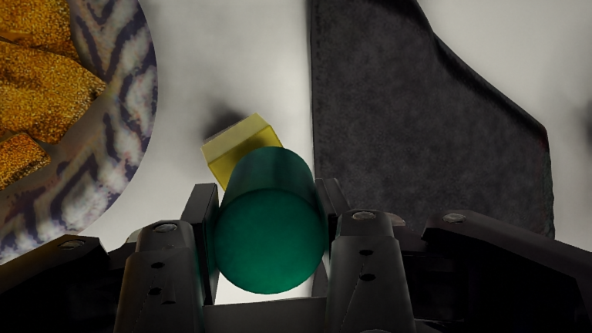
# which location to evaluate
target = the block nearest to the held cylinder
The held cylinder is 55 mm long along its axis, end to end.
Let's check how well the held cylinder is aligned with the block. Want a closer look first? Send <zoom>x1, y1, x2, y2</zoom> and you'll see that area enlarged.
<zoom>80, 33, 380, 333</zoom>
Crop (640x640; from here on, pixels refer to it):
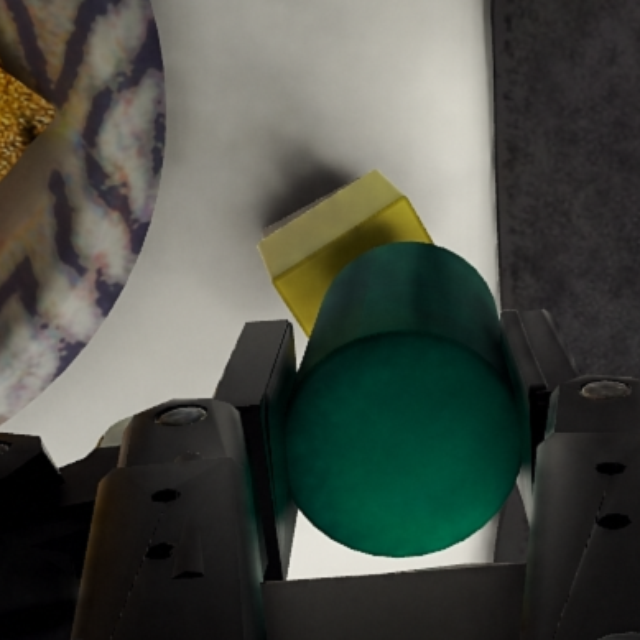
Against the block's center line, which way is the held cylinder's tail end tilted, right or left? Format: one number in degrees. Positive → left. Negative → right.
14
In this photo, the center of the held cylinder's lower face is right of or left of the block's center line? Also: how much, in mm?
Right, 0.1 mm
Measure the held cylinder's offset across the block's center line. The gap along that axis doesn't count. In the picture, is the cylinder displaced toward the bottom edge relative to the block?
No
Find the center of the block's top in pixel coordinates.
(377,300)
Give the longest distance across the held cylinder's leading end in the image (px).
180 px
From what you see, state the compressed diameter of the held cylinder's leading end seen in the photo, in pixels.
170 px
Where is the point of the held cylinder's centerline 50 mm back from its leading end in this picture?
(408,440)
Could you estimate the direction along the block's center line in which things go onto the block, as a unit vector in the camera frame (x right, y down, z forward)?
[-0.29, -0.26, 0.92]
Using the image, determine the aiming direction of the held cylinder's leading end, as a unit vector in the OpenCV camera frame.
[-0.04, -0.25, 0.97]
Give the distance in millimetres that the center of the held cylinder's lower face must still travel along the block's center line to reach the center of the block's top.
22.9 mm
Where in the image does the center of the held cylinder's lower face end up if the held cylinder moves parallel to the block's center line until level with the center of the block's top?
(377,292)
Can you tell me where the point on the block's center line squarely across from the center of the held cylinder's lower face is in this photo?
(408,336)
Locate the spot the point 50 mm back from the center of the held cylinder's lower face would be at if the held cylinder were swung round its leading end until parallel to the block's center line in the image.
(504,438)
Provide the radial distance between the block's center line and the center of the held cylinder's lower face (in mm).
1.7 mm
